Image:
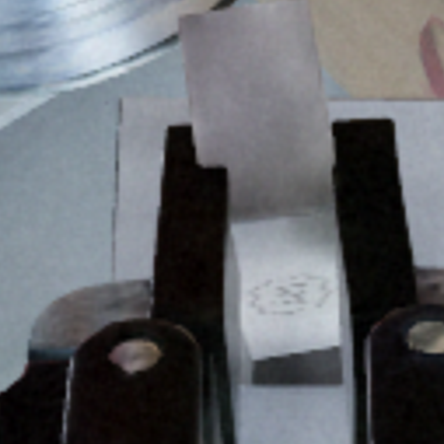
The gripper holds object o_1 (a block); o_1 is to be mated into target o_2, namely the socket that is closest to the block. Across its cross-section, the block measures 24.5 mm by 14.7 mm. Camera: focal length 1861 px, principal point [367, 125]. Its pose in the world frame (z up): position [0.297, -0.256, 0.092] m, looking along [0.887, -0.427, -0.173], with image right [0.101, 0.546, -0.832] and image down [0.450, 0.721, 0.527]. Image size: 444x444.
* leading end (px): [287, 270]
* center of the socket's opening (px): [293, 302]
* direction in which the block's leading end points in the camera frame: [0.00, 0.31, 0.95]
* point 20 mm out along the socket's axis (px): [288, 271]

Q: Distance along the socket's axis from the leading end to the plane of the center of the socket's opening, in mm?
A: Unclear from nearly end-on: about 0 to 11 mm. A look from the side would settle it.
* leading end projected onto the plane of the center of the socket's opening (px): [289, 281]

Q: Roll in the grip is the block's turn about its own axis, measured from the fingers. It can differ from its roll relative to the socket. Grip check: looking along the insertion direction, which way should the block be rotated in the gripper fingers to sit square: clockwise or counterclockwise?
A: Clockwise

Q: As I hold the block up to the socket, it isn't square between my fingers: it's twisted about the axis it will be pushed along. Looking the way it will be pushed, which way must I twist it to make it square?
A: Clockwise

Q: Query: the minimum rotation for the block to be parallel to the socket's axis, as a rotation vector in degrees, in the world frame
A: [0, 0, 0]

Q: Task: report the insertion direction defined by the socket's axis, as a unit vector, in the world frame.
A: [0.98, -0.19, 0.00]

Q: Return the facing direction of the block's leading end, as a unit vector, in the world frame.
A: [0.98, -0.19, 0.00]

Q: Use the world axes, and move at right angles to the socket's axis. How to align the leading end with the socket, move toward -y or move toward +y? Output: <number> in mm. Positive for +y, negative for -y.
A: 3

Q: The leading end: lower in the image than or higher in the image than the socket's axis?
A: higher

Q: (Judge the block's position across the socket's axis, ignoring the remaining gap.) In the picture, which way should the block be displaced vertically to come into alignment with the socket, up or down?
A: Down

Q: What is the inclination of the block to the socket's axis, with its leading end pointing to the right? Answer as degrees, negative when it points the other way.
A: 0

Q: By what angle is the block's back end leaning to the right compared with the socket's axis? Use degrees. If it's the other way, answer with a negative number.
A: 0

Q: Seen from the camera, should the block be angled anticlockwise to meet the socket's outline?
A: No

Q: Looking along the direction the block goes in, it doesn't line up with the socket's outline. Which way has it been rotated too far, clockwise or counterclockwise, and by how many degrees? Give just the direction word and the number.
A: counterclockwise 10
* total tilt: 0°
